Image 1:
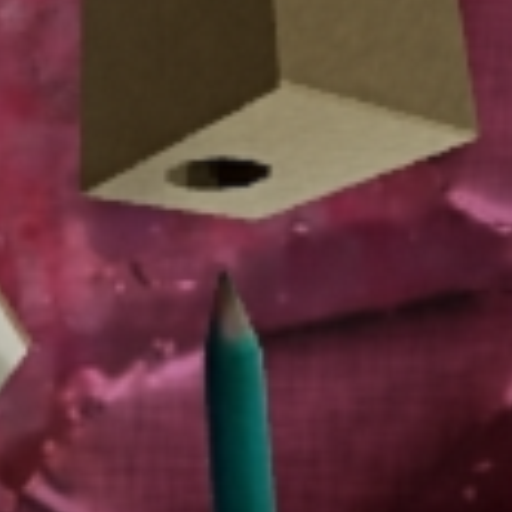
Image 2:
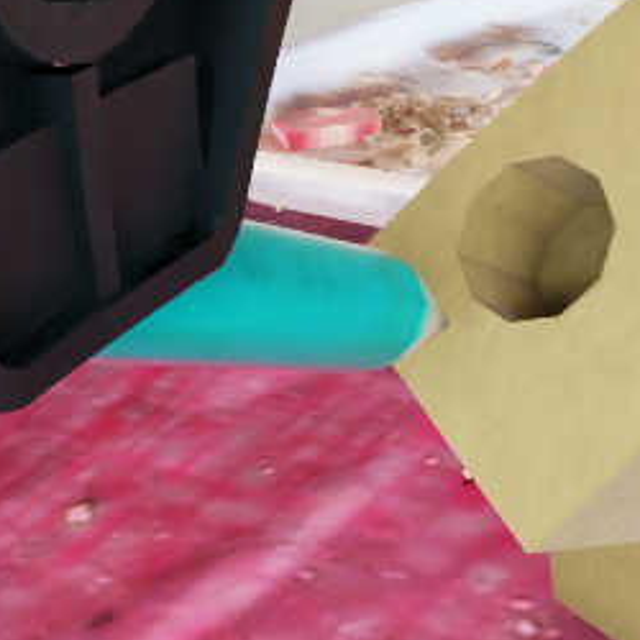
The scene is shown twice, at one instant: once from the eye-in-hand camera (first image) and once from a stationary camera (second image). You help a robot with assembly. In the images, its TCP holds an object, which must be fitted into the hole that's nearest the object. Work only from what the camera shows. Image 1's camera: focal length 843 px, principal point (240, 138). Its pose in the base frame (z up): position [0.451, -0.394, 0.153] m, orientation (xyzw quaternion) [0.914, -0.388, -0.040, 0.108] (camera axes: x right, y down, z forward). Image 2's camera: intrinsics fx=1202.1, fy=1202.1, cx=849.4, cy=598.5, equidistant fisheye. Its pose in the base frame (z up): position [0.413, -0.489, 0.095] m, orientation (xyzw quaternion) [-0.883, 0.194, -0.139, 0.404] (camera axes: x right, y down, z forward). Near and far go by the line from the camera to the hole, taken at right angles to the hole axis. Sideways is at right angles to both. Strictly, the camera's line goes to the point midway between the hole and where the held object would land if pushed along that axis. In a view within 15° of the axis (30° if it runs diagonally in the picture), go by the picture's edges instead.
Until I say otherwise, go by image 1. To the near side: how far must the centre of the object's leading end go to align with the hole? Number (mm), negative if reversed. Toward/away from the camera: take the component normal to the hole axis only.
7.5
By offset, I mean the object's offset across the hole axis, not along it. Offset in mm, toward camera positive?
-7.5 mm
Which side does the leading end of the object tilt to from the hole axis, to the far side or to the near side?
near side
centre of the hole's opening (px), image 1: (217, 174)
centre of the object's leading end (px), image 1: (223, 272)
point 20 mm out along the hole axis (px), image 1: (225, 357)
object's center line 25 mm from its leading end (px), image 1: (239, 503)
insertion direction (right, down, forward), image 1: [-0.05, -0.94, 0.34]
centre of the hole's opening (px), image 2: (533, 238)
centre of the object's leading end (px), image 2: (443, 323)
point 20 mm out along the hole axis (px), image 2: (385, 169)
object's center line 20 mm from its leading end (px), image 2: (251, 297)
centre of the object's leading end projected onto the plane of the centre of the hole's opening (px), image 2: (509, 341)
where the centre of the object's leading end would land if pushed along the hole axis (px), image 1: (220, 193)
